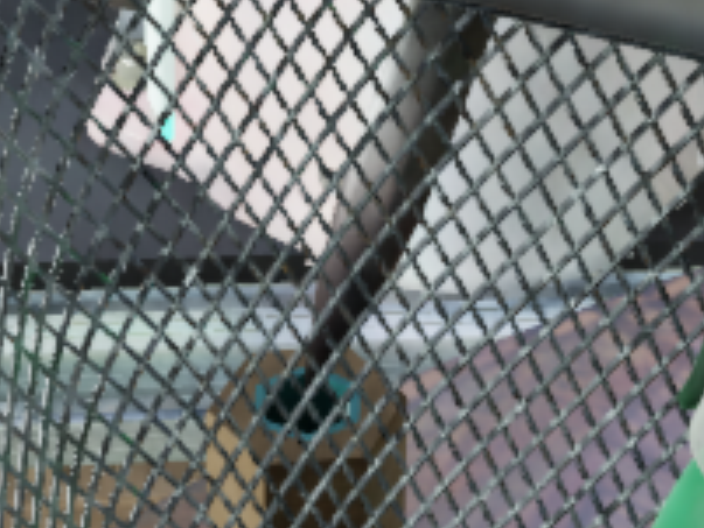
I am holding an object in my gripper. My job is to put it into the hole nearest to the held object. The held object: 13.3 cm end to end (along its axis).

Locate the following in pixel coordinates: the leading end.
[309, 392]
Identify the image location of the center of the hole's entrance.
[307, 403]
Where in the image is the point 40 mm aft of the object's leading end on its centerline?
[438, 48]
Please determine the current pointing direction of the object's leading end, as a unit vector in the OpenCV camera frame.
[-0.35, 0.83, 0.44]
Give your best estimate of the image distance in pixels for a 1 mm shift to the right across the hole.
10.0
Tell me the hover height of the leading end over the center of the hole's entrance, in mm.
1.7 mm
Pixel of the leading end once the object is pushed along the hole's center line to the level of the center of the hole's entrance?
[309, 405]
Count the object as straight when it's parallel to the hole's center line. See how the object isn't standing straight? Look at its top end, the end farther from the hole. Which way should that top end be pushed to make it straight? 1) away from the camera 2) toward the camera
2
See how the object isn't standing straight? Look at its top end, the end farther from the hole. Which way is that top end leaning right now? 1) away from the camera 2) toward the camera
1
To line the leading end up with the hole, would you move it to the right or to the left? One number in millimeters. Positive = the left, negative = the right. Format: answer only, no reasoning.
0.3
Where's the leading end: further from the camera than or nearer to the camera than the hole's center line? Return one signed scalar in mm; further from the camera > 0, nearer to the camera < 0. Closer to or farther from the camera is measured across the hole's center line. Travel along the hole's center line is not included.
-0.3
